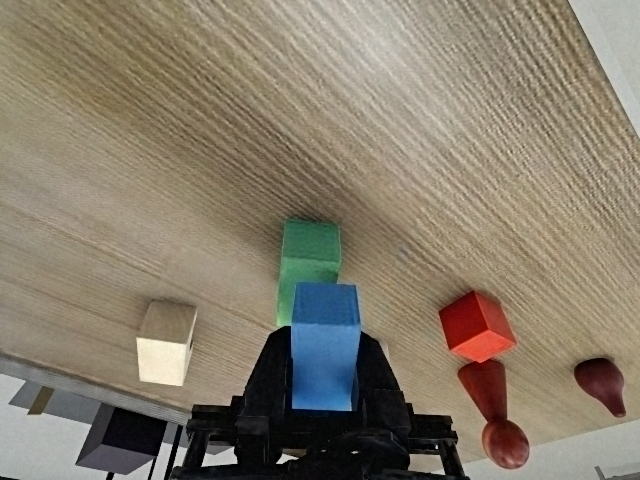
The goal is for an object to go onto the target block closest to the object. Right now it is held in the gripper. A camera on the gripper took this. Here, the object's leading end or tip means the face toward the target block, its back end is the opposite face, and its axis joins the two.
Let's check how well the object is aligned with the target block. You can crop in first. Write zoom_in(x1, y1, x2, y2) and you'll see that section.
zoom_in(180, 240, 380, 440)
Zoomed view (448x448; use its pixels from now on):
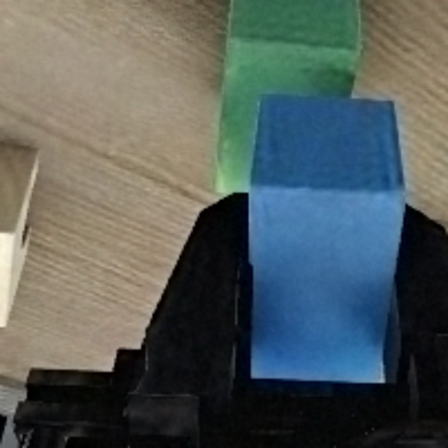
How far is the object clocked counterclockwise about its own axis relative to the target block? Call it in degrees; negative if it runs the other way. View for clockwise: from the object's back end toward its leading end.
+5
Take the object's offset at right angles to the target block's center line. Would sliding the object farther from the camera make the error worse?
Yes
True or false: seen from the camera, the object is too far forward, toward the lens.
False
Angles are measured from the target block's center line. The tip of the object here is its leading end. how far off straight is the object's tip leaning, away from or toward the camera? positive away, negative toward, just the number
+15°
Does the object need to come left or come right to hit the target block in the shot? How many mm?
Left, 9 mm
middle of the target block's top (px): (280, 131)
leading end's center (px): (319, 201)
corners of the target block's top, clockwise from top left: (226, 40), (364, 54), (323, 203), (210, 194)
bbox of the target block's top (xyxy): [210, 40, 364, 203]
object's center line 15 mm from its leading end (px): (318, 251)
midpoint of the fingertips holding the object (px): (319, 236)
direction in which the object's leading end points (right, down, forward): [0.01, -0.48, 0.88]
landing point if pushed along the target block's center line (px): (318, 142)
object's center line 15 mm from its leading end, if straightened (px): (319, 263)
